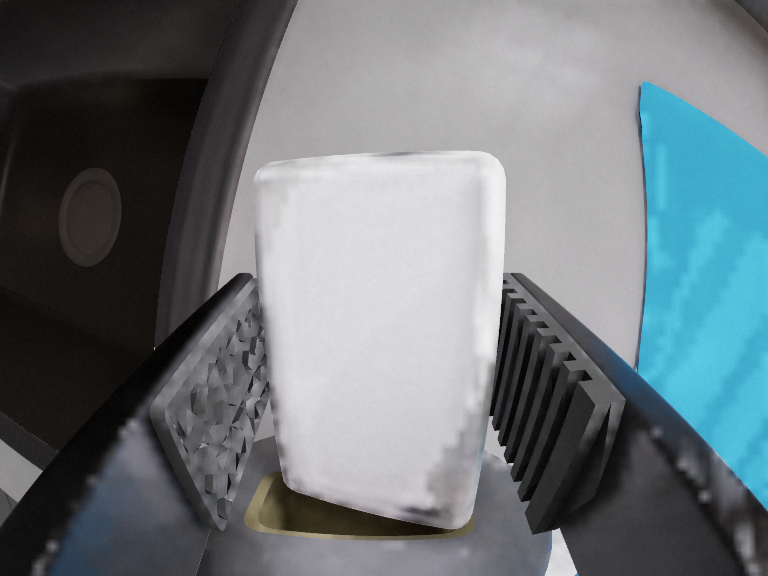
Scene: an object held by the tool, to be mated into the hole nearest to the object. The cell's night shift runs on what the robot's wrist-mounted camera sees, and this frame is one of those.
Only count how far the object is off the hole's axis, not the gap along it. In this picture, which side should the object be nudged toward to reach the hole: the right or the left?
It should be nudged toward the left.
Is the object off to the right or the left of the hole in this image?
The right
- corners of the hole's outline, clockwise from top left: [276, 473], [447, 477], [464, 532], [252, 526]
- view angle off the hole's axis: 51°
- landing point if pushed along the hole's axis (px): [380, 504]
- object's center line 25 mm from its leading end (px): [379, 399]
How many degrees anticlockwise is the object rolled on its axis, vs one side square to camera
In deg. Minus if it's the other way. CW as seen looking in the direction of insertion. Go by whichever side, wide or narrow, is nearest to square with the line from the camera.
-18
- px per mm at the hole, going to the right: 4.4
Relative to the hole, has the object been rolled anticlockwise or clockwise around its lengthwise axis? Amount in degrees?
18° clockwise
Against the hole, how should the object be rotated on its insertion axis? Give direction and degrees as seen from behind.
Anticlockwise 18°
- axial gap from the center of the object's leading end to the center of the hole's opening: 3.5 mm
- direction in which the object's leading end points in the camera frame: [0.00, 0.98, 0.20]
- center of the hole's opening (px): [358, 504]
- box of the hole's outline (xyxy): [252, 473, 464, 532]
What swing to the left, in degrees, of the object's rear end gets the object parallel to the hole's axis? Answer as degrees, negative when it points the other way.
-1
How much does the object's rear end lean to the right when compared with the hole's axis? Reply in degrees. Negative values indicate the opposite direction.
-1
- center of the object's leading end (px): [380, 493]
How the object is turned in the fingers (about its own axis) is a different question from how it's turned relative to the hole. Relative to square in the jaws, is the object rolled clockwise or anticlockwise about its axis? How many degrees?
19° clockwise
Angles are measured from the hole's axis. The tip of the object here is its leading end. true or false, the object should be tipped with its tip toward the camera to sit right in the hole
true
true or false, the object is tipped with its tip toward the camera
false
